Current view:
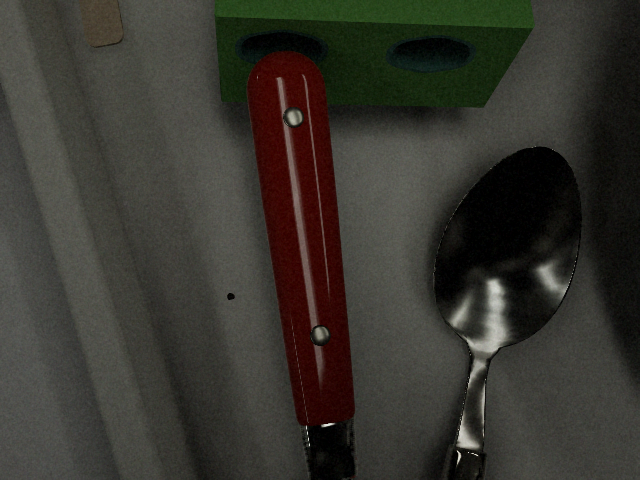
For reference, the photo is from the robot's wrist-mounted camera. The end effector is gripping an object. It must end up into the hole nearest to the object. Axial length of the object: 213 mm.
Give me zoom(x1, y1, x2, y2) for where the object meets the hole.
zoom(140, 0, 500, 360)
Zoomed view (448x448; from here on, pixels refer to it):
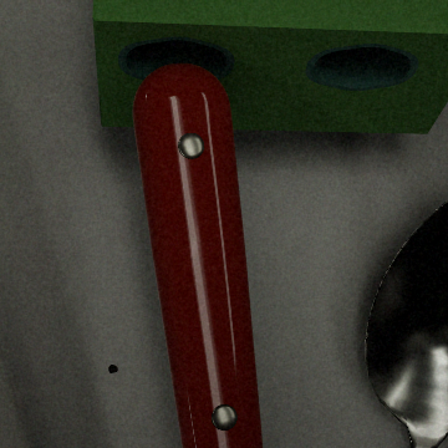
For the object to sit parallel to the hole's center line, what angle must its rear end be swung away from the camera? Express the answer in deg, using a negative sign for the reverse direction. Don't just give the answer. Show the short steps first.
If it were straight, the object would be seen about 53° from end-on
It's seen about 74° from end-on
Its rear end leans 74 - 53 = 21° away from the camera, so its leading end points toward the camera
=> -21
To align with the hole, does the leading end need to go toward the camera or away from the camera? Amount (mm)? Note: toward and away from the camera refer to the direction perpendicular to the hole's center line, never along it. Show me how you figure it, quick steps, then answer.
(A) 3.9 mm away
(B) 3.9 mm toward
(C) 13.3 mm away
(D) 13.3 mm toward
Leading end at [176, 64], hole at [176, 62]
Gap along the axis ≈ 3.3 mm
Pushed straight in, it lands at [175, 49]
Its miss has a component of 12.8 px toward the camera
Scale that way ≈ 3.26 px/mm
Offset = 12.8 / 3.26 = 3.9 mm
=> A
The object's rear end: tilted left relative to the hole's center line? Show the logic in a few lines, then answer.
Leading end at [176, 64]
50 mm back along its center line: [207, 325]
If it were straight, that would be at [180, 312]
The difference has a component of 28.0 px right
At about 5.58 px/mm, that's 28.0 / 5.58 = 5.0 mm
Its rear end leans asin(5.0 / 50) = 6° that way, so its leading end points left
=> No
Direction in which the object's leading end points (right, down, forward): [-0.12, -0.99, 0.00]
